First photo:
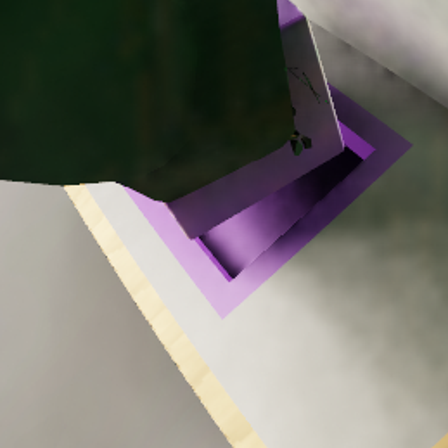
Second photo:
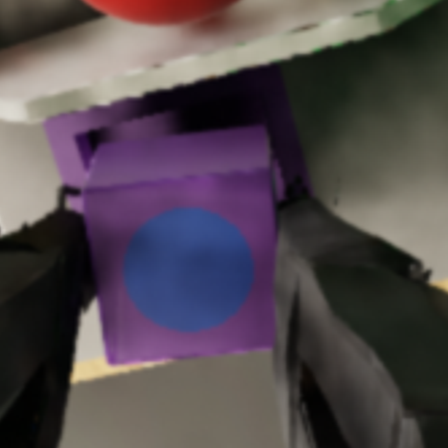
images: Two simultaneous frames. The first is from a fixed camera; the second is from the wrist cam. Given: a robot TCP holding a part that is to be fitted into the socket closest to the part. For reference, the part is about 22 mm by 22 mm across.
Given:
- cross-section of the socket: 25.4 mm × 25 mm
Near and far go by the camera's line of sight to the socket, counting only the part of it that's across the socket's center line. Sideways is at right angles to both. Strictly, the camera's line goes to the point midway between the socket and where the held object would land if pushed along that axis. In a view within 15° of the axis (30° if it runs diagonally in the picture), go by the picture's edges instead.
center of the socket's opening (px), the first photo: (249, 163)
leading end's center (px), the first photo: (232, 142)
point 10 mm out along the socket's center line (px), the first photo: (217, 121)
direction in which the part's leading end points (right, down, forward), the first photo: [0.29, 0.57, 0.77]
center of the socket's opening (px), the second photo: (189, 197)
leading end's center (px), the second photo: (191, 215)
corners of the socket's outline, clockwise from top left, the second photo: (72, 134), (260, 90), (303, 258), (123, 296)
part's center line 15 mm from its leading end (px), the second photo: (189, 251)
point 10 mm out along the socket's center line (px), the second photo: (187, 229)
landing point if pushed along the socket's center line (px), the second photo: (192, 197)
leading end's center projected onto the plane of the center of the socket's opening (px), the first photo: (250, 165)
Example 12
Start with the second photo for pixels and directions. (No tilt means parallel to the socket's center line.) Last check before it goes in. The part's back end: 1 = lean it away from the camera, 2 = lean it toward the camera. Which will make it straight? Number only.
1
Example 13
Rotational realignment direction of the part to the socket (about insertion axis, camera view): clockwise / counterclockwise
counterclockwise
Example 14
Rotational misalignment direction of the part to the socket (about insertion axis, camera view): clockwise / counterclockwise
clockwise
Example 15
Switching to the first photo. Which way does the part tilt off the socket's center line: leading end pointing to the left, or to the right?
left
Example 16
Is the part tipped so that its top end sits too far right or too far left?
right
